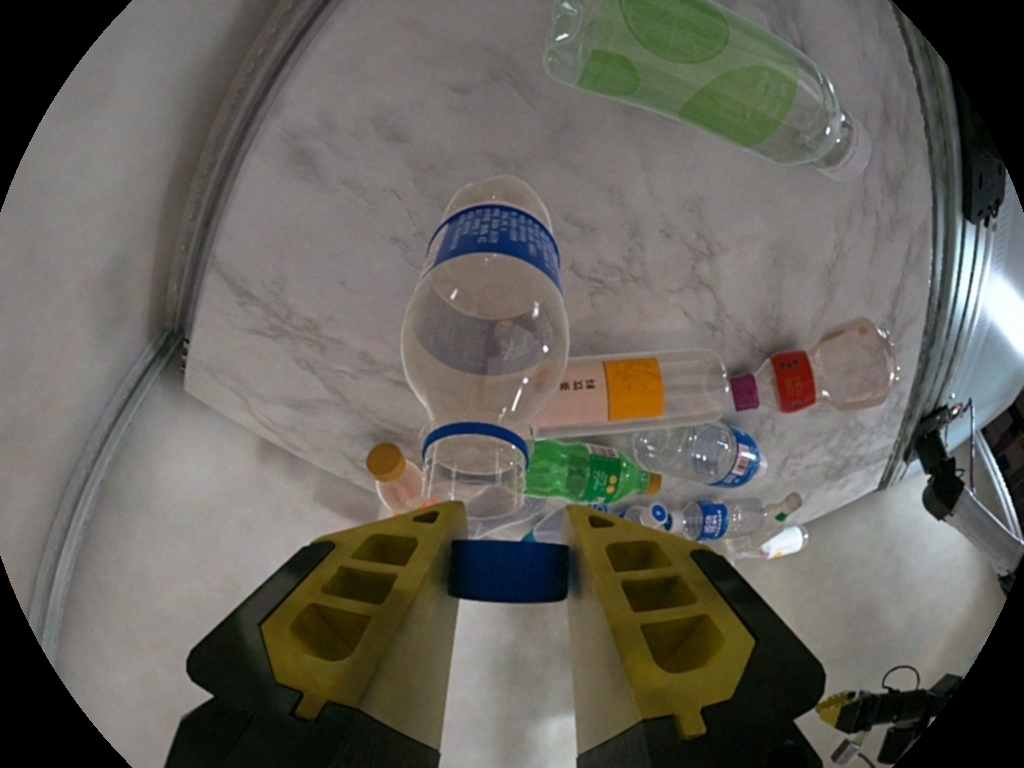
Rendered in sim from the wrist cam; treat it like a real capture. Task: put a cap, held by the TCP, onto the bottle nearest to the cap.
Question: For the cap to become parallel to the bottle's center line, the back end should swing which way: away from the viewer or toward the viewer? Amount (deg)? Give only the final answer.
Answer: Toward, 11 deg

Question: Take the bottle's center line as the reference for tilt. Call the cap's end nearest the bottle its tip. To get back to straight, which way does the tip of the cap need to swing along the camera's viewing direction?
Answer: Away from the camera

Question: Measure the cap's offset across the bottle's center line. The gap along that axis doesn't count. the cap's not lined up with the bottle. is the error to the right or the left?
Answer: to the right

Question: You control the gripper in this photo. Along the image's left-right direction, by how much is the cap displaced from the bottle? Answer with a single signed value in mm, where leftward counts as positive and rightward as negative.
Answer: -9.0 mm

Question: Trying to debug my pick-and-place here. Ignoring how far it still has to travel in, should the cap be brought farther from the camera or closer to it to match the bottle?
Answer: Farther
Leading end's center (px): [508, 546]
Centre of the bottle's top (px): [472, 502]
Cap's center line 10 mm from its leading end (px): [506, 588]
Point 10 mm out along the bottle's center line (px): [469, 541]
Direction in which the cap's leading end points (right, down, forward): [0.04, -0.87, 0.50]
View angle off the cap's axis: 85 deg
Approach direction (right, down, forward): [0.02, -0.75, 0.66]
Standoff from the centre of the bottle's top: 11.0 mm
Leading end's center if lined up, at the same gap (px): [469, 545]
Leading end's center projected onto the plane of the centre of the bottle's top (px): [509, 503]
